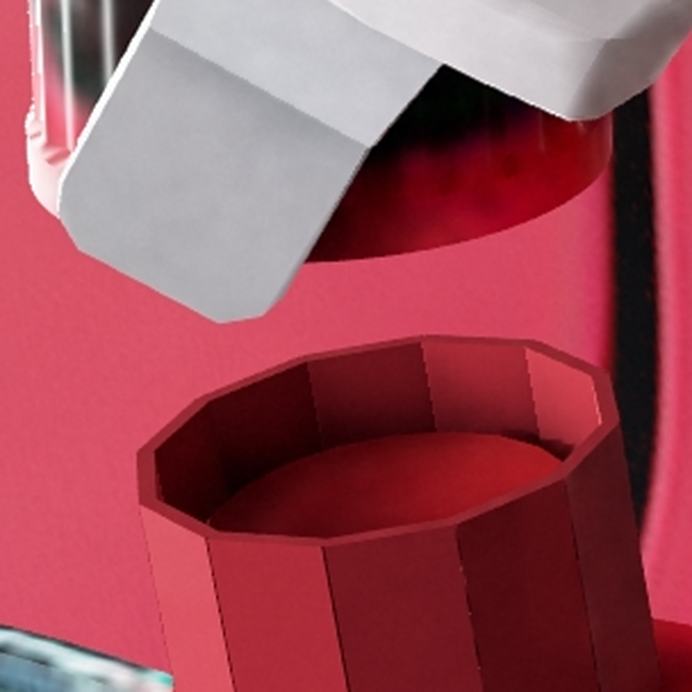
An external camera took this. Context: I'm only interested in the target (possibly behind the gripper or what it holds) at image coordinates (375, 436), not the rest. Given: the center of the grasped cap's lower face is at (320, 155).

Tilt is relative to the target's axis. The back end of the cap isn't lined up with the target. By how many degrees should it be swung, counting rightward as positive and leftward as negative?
-6°
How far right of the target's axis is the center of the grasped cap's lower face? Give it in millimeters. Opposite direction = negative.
-0.4
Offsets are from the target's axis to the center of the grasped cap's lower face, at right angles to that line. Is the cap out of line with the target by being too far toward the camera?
No
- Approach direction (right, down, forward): [0.16, 0.92, 0.34]
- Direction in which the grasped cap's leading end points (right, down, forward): [0.06, 0.94, 0.34]
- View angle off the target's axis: 67°
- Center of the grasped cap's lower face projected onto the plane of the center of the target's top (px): (369, 429)
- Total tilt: 6°
